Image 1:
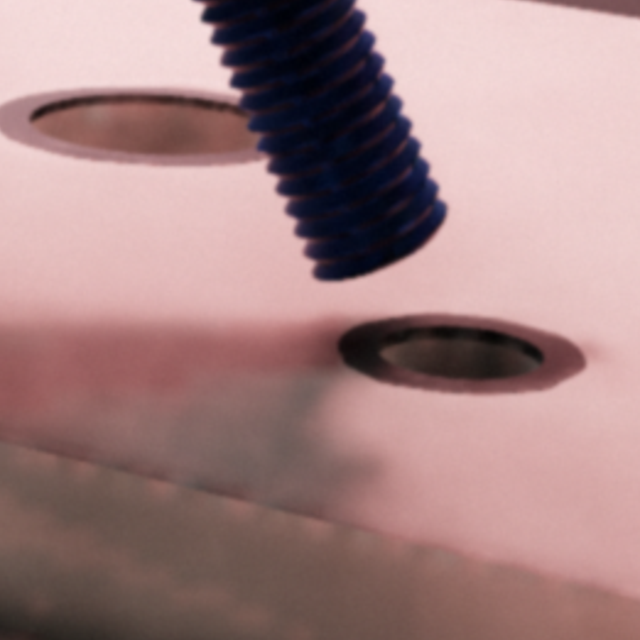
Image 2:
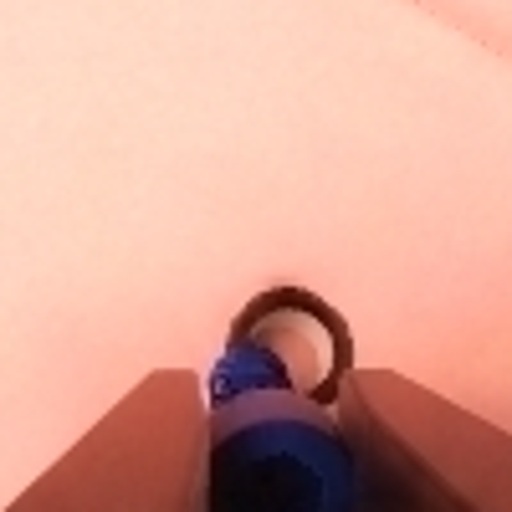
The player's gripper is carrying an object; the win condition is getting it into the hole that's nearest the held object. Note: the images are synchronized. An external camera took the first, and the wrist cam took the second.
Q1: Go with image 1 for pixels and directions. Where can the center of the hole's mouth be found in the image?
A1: (460, 352)
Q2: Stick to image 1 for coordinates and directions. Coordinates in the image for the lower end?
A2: (381, 245)
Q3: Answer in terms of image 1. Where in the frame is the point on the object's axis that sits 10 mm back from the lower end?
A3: (310, 79)
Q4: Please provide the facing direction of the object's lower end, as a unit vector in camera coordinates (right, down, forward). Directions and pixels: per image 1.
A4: [0.36, 0.89, 0.26]
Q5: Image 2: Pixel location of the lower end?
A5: (248, 382)
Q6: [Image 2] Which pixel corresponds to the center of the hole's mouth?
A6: (290, 351)
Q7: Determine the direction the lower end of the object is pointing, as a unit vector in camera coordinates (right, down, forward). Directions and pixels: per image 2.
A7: [0.01, -0.25, 0.97]
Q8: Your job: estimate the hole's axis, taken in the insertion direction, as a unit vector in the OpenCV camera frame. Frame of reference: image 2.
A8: [0.01, 0.20, 0.98]
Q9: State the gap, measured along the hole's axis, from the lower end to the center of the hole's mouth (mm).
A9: 4.4
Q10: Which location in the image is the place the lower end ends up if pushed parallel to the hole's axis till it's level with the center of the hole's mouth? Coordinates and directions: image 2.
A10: (244, 388)
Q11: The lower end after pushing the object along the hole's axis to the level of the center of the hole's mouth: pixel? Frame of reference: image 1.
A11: (376, 323)
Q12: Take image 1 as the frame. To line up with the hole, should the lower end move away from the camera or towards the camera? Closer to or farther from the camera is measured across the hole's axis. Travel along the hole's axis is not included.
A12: towards
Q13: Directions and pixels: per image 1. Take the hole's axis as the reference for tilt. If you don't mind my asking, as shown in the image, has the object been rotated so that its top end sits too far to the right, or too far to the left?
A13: Its top end sits 25.7° too far to the left.
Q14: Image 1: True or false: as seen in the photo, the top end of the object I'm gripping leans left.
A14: True
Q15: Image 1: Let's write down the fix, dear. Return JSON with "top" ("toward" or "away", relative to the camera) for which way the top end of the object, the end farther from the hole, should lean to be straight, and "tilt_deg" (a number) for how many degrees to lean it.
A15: {"top": "away", "tilt_deg": 4.7}
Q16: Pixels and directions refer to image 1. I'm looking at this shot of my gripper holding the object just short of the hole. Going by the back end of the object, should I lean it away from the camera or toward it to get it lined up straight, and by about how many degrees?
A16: Away from the camera, 4.7°
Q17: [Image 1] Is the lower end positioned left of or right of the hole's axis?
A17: left
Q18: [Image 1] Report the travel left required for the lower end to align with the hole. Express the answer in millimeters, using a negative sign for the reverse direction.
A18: -4.6
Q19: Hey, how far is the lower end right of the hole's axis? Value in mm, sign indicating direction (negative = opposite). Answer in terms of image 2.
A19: -4.6
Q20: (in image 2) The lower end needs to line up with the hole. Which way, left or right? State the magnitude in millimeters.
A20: 4.6 mm right
